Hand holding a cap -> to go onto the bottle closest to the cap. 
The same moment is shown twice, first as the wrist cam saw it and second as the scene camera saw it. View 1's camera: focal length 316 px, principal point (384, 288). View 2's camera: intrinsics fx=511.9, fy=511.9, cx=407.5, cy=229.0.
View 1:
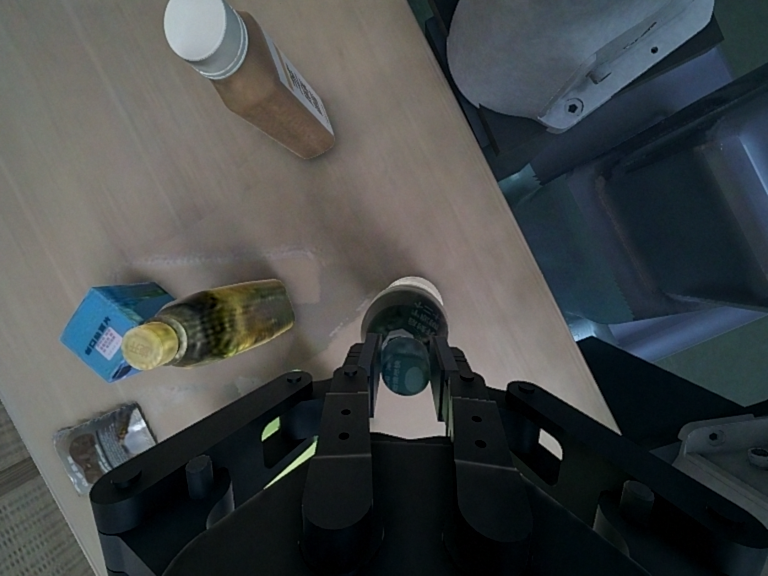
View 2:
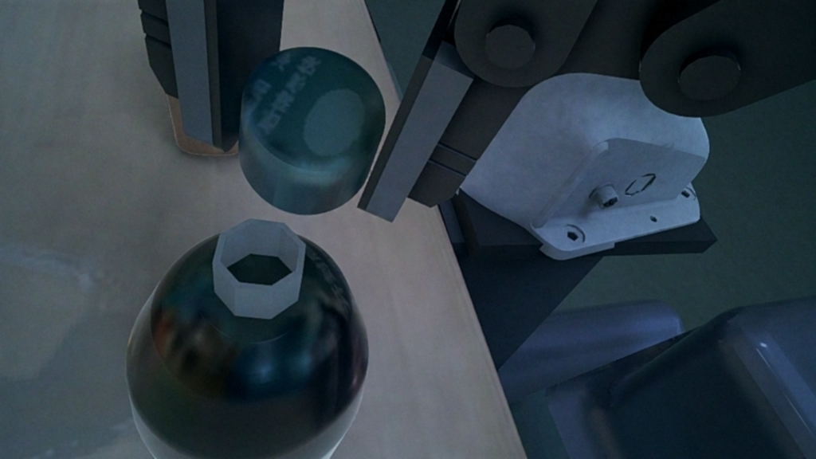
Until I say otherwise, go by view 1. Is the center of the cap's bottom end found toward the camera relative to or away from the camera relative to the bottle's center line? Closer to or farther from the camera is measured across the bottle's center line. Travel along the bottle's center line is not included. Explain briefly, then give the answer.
View 1: leading end at (405, 358), bottle at (398, 349)
View 2: leading end at (306, 156), bottle at (260, 253)
Let g be the gap along the axis, d the offset away from view 1's camera, and s the offset to the right in view 1
s ≈ 4.7 mm
In view 1 it looks 2.7 mm out along the axis: 0.3 g + 0.95 d - 0.04 s = 2.7
In view 2 it looks 17.8 mm out along the axis: 0.58 g - 0.67 d - 0.47 s = 17.8
Solving: g = 27.9 mm, d = -5.8 mm
=> Toward
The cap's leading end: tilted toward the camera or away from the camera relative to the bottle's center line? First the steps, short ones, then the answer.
Leading end at (405, 358)
10 mm back along its center line: (405, 369)
If it were straight, that would be at (403, 364)
The difference has a component of 4.3 px away from the camera
At about 2.07 px/mm, that's 4.3 / 2.07 = 2.1 mm
Its back end leans asin(2.1 / 10) = 12° that way, so its leading end points toward the camera
=> Toward
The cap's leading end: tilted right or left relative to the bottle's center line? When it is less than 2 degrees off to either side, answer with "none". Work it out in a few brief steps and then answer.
Leading end at (405, 358)
10 mm back along its center line: (405, 369)
If it were straight, that would be at (403, 364)
The difference has a component of 3.2 px right
At about 2.16 px/mm, that's 3.2 / 2.16 = 1.5 mm
Its back end leans asin(1.5 / 10) = 9° that way, so its leading end points left
=> Left
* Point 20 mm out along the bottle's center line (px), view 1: (394, 360)
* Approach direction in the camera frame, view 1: [0.13, -0.09, 0.99]
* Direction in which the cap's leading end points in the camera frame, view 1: [0.04, -0.33, 0.94]
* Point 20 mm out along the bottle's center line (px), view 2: (264, 191)
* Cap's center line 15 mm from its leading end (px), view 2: (316, 106)
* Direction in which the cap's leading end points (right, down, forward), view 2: [-0.27, 0.39, 0.88]
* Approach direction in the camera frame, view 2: [-0.25, 0.61, 0.75]
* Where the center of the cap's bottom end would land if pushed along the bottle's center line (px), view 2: (294, 247)
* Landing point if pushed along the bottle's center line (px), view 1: (408, 343)
